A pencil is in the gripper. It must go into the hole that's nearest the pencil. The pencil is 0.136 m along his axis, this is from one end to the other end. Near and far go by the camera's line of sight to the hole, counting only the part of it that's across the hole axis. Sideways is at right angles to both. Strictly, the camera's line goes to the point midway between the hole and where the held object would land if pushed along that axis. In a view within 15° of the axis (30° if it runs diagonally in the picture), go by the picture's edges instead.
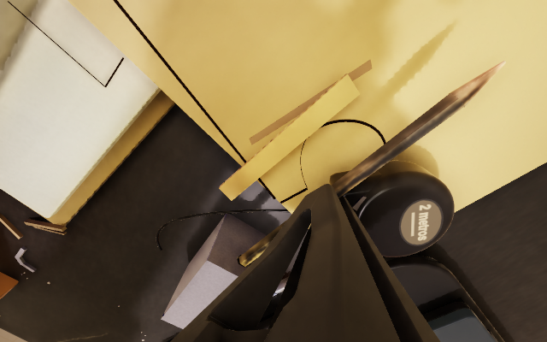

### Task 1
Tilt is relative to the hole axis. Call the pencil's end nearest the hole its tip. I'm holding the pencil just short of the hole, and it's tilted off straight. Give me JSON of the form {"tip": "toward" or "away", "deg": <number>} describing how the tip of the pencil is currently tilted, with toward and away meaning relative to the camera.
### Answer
{"tip": "away", "deg": 3.5}

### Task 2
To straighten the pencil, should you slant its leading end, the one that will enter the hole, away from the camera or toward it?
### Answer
toward

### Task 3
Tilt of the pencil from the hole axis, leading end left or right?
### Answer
left

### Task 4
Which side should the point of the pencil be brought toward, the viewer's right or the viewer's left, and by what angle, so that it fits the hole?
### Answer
The viewer's right, 8.4°

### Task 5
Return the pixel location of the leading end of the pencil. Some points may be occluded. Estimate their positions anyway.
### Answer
(243, 260)

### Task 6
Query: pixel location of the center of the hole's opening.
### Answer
(242, 260)

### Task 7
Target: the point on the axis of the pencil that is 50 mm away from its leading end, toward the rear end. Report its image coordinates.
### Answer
(306, 213)

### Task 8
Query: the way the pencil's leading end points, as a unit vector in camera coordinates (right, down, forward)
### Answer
[-0.65, 0.62, 0.44]

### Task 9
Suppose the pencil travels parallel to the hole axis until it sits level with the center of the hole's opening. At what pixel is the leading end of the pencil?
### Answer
(242, 262)

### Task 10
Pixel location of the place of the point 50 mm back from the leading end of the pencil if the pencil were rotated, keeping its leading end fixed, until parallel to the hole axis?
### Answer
(297, 199)
